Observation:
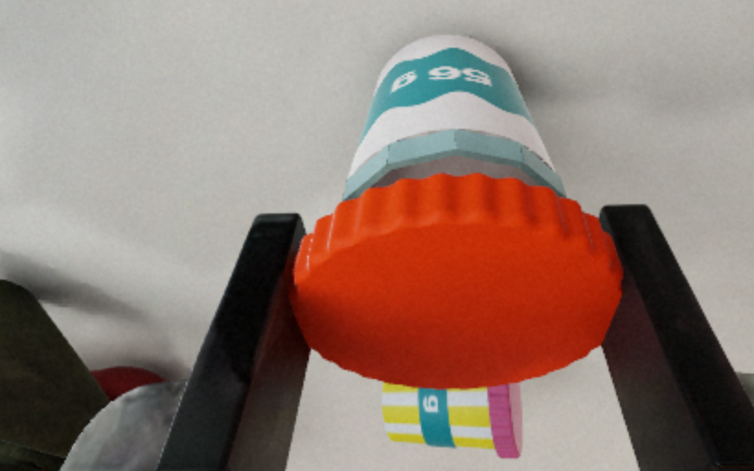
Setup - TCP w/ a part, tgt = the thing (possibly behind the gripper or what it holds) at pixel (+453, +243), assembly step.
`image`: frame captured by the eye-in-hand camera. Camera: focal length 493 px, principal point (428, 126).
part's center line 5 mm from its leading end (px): (455, 306)
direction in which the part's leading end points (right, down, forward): [0.00, -0.66, 0.76]
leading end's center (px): (454, 278)
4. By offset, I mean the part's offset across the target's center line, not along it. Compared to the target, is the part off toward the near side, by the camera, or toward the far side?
Toward the near side, 5.3 mm.
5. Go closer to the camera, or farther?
Farther.
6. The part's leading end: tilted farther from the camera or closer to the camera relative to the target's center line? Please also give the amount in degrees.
closer, 4.7°
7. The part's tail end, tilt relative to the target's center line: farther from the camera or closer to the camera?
farther
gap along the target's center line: 12.1 mm
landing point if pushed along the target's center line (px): (451, 224)
